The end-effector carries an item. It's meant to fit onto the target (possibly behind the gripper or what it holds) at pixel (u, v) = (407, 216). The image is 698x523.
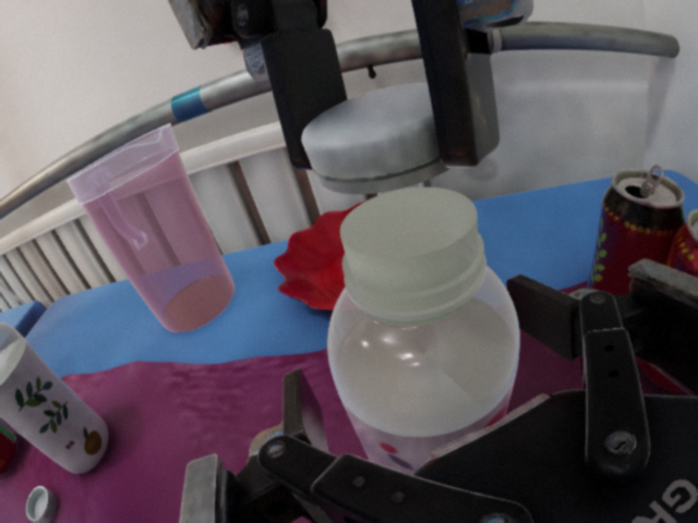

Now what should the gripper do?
Swing the item's top 4 degrees right and 6 degrees farther from the camera, pivoting on its lower end. Move the item 0.5 mm right and 5.9 mm closer to the camera. Then guide it straight on.

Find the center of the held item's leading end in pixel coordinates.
[392, 150]

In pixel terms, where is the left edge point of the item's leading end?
[317, 171]

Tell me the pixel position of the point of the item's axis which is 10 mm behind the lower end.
[381, 114]

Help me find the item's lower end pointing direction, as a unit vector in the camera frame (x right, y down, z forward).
[0.31, 0.72, 0.62]

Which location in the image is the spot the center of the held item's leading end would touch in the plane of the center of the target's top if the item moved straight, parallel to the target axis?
[403, 206]

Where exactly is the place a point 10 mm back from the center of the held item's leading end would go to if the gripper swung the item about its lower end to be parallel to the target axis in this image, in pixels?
[384, 112]
